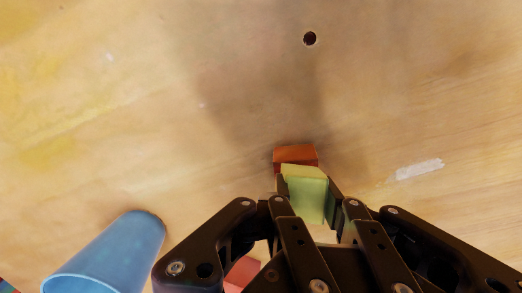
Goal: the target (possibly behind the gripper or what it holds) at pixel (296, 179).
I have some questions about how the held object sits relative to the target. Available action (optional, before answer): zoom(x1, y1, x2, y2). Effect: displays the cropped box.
zoom(230, 140, 330, 240)
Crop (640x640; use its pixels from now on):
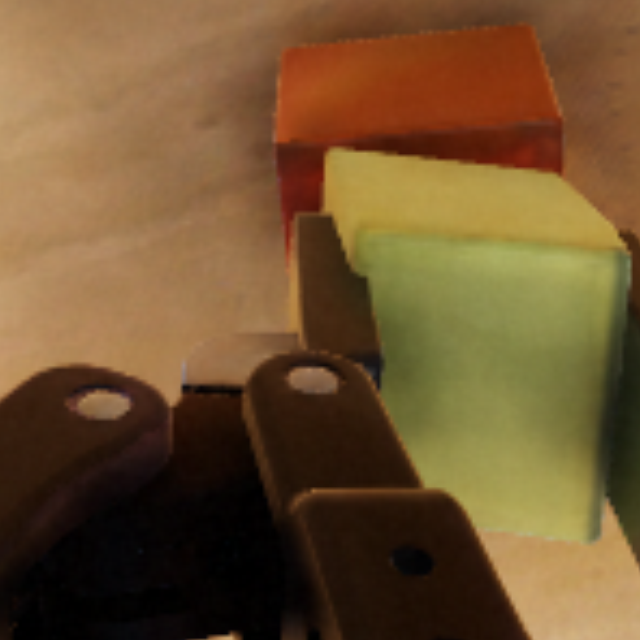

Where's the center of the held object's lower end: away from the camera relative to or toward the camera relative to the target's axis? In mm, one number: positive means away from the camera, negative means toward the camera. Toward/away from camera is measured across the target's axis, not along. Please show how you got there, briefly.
Leading end at (433, 281), target at (425, 252)
Gap along the axis ≈ 6.4 mm
Pushed straight on, it lands at (429, 252)
Its miss has a component of 1.1 px away from the camera
Scale that way ≈ 6.38 px/mm
Offset = 1.1 / 6.38 = 0.2 mm
Answer: 0.2

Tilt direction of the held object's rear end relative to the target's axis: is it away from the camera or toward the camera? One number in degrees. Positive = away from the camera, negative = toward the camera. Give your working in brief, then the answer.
If it were straight, the held object would be seen about 35° from end-on
It's seen about 22° from end-on
Its rear end leans 35 - 22 = 13° toward the camera, so its leading end points away from the camera
Answer: -13

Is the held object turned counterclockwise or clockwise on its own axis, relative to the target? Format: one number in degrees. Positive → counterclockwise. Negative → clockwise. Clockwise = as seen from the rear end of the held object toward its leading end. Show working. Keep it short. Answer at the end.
Across its leading end, its midline runs from (318, 272) to (551, 289)
Matched to the target, that would run from (319, 289) to (551, 272)
So it's rolled about 9° clockwise
Answer: -9

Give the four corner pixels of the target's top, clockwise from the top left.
(267, 142), (565, 114), (574, 355), (300, 375)

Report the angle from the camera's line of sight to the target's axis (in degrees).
34 degrees

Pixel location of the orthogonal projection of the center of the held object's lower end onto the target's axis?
(429, 280)

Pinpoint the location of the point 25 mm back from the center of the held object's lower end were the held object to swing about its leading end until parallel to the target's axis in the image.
(453, 412)
